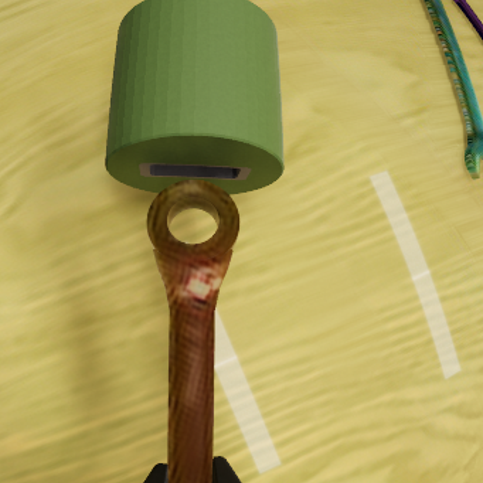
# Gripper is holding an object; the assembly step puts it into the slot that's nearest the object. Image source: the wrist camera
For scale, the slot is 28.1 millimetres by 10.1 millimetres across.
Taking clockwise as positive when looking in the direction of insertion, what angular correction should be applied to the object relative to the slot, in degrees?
4°

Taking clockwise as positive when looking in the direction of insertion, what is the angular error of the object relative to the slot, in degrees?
-4°

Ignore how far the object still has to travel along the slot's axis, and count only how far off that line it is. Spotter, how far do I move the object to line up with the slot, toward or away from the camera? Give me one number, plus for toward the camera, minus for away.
-3.8 mm

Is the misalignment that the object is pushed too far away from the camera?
No

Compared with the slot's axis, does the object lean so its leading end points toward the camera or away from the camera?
Away

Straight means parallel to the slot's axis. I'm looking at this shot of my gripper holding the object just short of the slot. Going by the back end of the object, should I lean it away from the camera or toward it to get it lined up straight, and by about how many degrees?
Away from the camera, 8°

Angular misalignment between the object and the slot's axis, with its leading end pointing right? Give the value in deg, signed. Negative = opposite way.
0

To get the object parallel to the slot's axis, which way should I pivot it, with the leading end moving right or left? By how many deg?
0°
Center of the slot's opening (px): (194,171)
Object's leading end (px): (193,184)
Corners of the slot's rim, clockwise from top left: (149,164), (241,168), (236,179), (150,175)
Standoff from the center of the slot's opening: 5.7 mm
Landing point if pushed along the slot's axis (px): (194,167)
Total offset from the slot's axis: 3.8 mm
